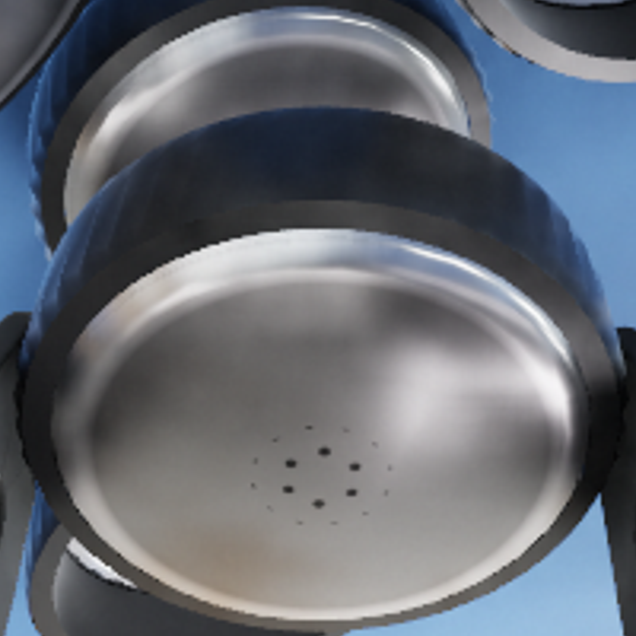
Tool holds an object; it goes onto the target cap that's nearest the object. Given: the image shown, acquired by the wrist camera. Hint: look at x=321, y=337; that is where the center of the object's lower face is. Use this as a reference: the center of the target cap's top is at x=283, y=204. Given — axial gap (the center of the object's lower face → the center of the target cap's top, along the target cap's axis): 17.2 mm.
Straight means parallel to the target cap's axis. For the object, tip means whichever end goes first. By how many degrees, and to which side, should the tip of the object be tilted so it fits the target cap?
13° to the left
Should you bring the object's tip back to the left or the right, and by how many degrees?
The left, 13°
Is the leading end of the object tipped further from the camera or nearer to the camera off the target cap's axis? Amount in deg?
Further, 6 degrees
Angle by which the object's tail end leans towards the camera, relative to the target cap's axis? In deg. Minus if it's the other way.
6
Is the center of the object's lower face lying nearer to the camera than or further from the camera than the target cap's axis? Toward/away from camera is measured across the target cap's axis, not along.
Further
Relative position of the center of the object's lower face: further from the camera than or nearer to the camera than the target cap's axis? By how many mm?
Further, 3.2 mm
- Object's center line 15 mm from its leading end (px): x=321, y=464
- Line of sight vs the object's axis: 45 degrees
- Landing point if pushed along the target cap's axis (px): x=287, y=224
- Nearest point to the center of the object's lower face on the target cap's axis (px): x=317, y=316
